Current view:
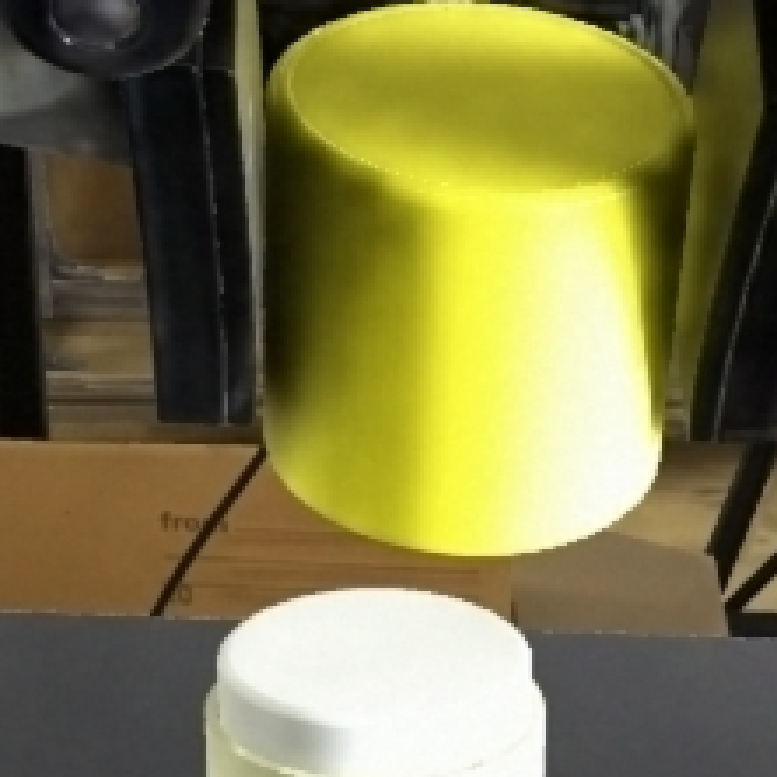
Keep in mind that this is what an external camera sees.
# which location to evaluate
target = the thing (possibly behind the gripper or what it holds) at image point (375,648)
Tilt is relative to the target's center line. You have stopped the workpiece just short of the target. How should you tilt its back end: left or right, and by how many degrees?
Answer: Left, 2.1°
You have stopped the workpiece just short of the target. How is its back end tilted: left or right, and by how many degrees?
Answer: Right, 2.1°
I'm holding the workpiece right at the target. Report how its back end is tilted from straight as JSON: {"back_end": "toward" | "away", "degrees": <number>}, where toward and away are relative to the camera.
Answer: {"back_end": "toward", "degrees": 14.4}
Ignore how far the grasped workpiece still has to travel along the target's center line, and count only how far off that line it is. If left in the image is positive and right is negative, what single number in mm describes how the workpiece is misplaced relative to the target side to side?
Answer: -6.7 mm
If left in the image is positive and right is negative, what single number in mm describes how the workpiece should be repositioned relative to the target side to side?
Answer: +6.7 mm
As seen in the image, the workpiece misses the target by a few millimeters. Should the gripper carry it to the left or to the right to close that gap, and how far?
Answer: To the left, 6.7 mm
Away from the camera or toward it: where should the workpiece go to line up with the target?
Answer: Toward it
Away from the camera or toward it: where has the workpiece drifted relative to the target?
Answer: Away from it
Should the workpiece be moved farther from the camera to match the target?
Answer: No
